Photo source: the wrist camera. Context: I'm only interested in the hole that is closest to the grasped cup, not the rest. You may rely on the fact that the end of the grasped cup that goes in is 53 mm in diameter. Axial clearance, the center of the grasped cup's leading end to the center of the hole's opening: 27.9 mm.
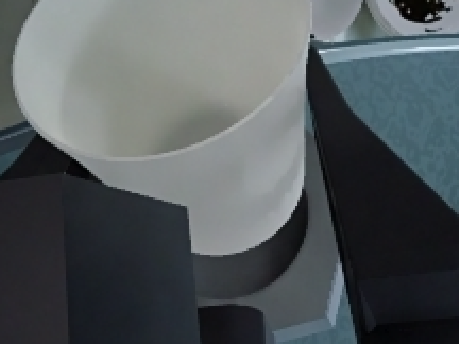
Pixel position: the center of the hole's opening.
[224, 212]

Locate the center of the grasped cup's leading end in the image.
[223, 181]

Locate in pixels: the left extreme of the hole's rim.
[144, 217]

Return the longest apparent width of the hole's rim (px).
169 px

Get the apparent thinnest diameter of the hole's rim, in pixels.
160 px

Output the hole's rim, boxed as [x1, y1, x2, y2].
[144, 134, 308, 299]

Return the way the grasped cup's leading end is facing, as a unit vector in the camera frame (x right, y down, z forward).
[0.21, 0.57, 0.80]

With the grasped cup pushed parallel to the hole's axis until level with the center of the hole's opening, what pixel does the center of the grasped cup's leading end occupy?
[240, 205]

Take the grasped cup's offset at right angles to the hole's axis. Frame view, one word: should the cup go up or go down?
down

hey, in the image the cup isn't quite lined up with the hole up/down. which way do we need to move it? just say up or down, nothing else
down

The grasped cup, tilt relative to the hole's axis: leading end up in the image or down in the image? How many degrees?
down, 10°
